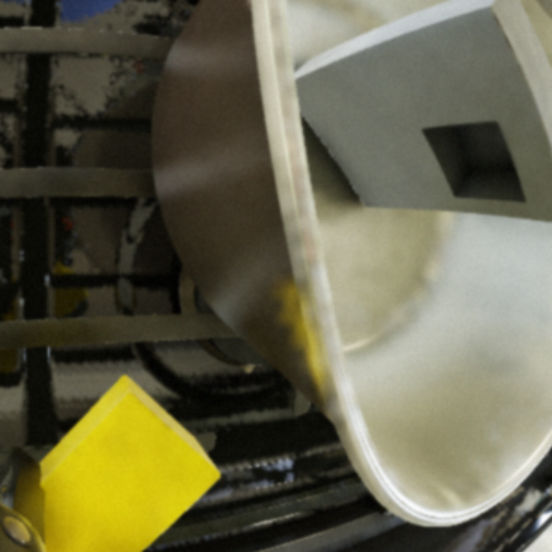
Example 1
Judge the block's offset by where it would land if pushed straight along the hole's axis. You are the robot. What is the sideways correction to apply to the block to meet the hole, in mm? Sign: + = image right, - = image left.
+18.6 mm

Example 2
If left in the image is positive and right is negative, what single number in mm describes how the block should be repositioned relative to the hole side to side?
-18.6 mm

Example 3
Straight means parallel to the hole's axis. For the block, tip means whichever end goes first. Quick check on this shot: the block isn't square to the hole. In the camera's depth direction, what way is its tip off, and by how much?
Away from the camera, 3°

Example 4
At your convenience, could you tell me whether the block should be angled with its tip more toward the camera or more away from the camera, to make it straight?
Toward
